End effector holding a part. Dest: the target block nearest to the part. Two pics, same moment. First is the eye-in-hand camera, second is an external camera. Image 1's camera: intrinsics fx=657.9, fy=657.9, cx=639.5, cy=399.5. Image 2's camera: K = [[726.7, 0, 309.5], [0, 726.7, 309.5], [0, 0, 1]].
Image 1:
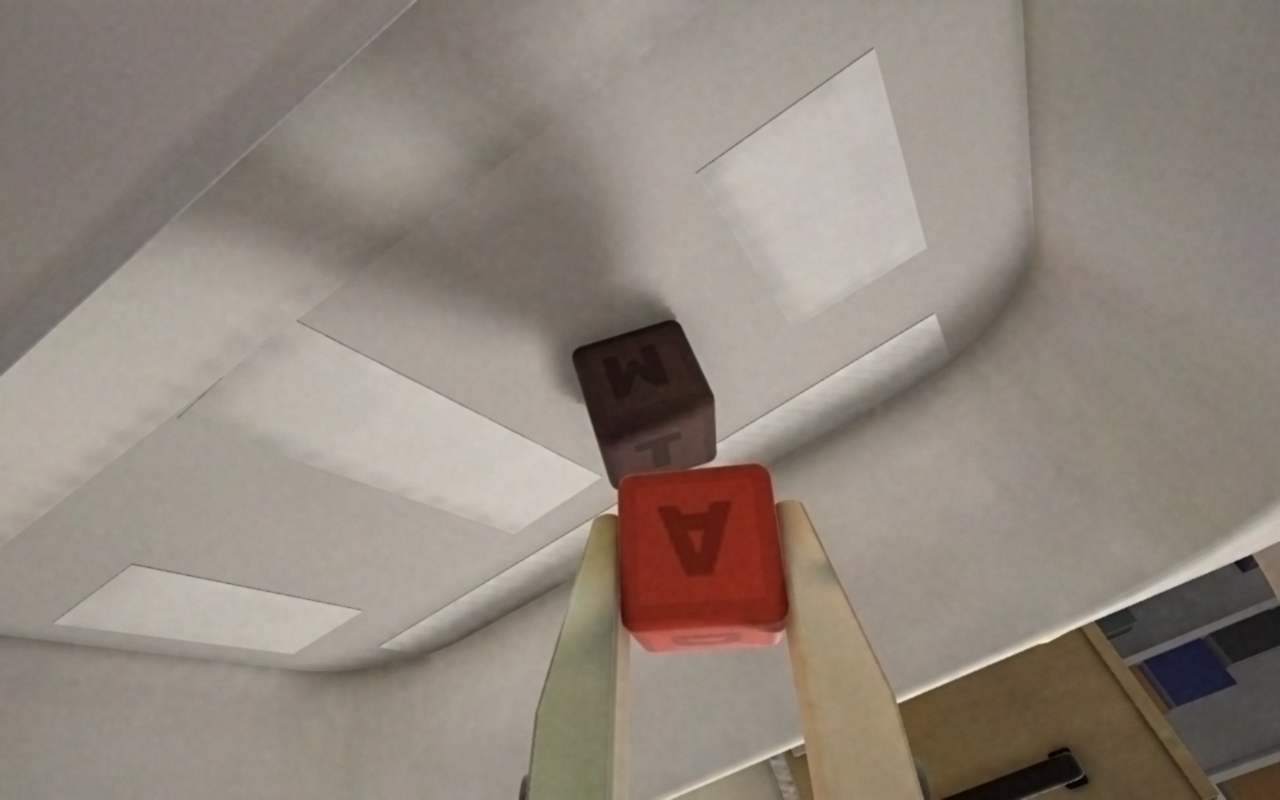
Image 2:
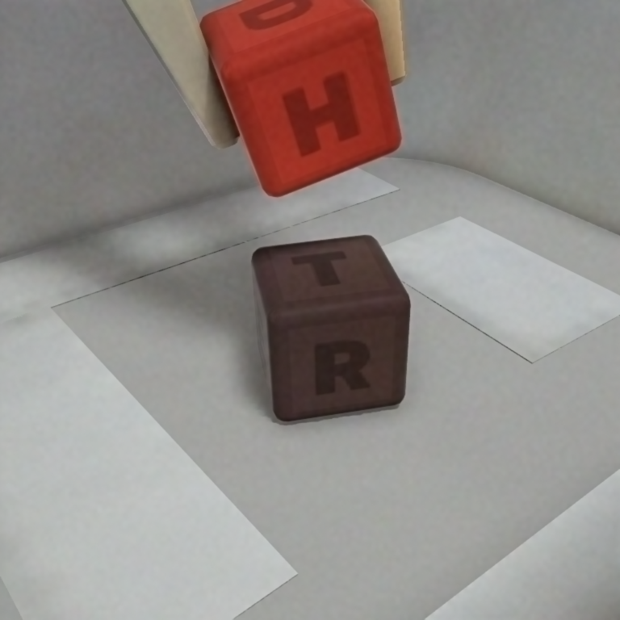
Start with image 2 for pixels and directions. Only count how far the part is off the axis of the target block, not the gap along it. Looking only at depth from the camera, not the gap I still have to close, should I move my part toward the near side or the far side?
Toward the near side.

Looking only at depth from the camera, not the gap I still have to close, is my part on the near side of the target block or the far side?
It's on the far side.

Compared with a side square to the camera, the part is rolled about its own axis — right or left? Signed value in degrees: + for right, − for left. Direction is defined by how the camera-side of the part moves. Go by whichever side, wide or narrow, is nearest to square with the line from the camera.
+7

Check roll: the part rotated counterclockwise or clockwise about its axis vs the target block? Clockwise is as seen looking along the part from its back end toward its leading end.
Counterclockwise

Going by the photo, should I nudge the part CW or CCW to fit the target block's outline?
Nudge it 3° CW.

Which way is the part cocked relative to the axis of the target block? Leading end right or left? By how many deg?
Right, 13°

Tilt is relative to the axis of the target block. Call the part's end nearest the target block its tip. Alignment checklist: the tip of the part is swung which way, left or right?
right

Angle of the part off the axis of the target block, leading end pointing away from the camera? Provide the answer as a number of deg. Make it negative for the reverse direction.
+10

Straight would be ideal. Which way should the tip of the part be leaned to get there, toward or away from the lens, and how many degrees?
Toward the lens, 10°
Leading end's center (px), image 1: (696, 491)
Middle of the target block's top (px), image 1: (663, 451)
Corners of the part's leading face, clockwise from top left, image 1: (618, 471), (766, 458), (763, 508), (639, 519)
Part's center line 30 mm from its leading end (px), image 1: (707, 619)
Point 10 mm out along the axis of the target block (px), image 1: (674, 480)
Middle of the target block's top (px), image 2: (326, 268)
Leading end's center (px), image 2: (319, 146)
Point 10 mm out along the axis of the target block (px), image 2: (326, 231)
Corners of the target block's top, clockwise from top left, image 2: (252, 244), (373, 230), (409, 294), (271, 312)
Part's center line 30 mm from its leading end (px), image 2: (284, 30)
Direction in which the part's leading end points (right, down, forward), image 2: [0.26, 0.69, 0.67]
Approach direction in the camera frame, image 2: [0.03, 0.83, 0.56]
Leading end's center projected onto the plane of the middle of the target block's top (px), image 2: (320, 234)
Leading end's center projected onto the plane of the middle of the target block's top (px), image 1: (665, 414)
